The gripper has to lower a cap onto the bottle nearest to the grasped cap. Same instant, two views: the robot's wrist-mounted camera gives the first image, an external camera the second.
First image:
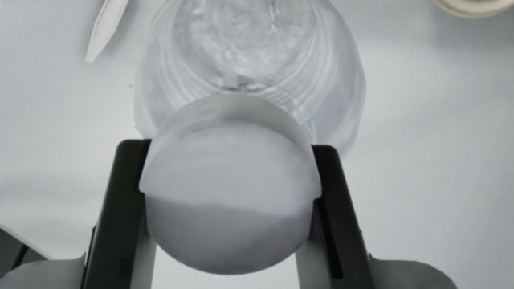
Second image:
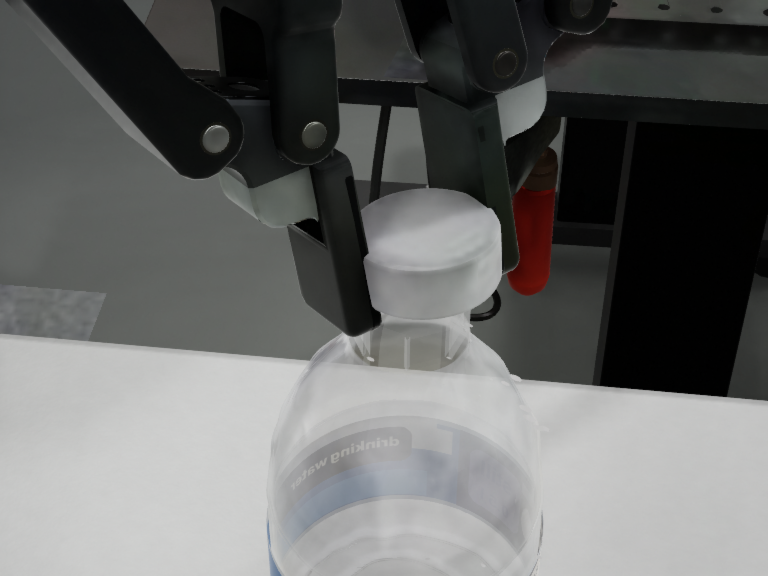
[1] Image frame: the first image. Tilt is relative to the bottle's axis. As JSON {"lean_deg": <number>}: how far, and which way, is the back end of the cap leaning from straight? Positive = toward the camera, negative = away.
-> {"lean_deg": -7.0}

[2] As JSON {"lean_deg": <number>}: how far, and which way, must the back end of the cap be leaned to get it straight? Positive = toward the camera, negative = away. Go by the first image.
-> {"lean_deg": 7.0}

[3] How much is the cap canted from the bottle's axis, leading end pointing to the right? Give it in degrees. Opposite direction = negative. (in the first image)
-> -0.2

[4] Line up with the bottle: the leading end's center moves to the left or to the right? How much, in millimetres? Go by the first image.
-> right, 4.4 mm

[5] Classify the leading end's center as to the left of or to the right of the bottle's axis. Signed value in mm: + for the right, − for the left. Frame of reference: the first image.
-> -4.4
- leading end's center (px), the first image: (231, 168)
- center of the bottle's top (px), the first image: (255, 161)
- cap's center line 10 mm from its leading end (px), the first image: (230, 198)
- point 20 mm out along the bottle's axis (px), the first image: (259, 210)
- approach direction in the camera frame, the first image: [-0.03, -0.34, 0.94]
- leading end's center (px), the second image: (427, 277)
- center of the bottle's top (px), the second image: (408, 298)
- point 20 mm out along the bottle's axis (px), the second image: (409, 219)
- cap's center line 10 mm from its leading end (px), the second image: (424, 235)
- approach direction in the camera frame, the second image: [0.00, 0.75, 0.66]
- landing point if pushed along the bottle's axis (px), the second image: (426, 290)
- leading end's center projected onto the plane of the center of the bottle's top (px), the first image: (231, 161)

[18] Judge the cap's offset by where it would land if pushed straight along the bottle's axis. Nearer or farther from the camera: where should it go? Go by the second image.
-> nearer
